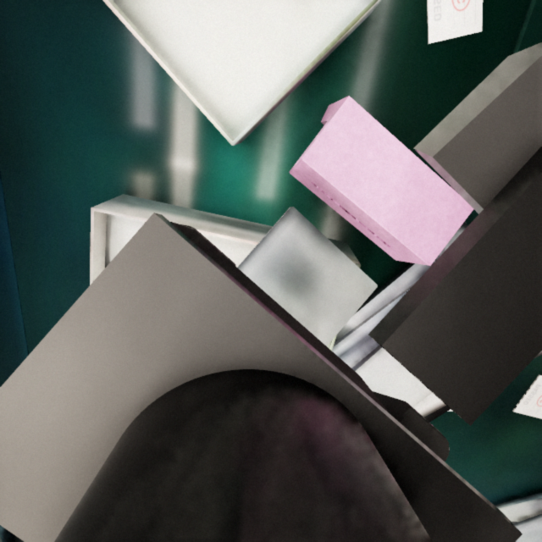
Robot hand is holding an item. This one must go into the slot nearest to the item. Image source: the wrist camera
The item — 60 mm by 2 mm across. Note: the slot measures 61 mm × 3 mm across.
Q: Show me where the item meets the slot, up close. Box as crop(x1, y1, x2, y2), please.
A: crop(270, 130, 500, 360)
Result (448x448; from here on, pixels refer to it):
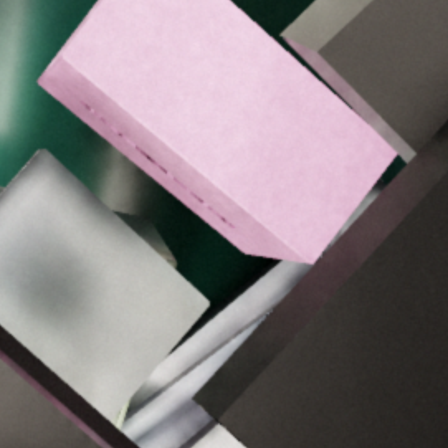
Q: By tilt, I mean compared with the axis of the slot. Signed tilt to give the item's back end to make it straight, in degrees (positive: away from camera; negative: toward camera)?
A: +3°
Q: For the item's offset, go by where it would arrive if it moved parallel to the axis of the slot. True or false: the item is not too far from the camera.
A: True
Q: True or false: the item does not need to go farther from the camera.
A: False
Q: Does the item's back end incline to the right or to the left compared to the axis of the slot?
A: left
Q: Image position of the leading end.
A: (127, 226)
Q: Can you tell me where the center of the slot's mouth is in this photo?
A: (158, 165)
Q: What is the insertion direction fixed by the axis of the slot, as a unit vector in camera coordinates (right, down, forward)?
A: [0.60, -0.80, -0.01]
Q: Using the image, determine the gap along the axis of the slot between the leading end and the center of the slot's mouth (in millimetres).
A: 24.3
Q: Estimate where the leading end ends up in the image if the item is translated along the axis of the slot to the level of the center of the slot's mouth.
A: (185, 150)
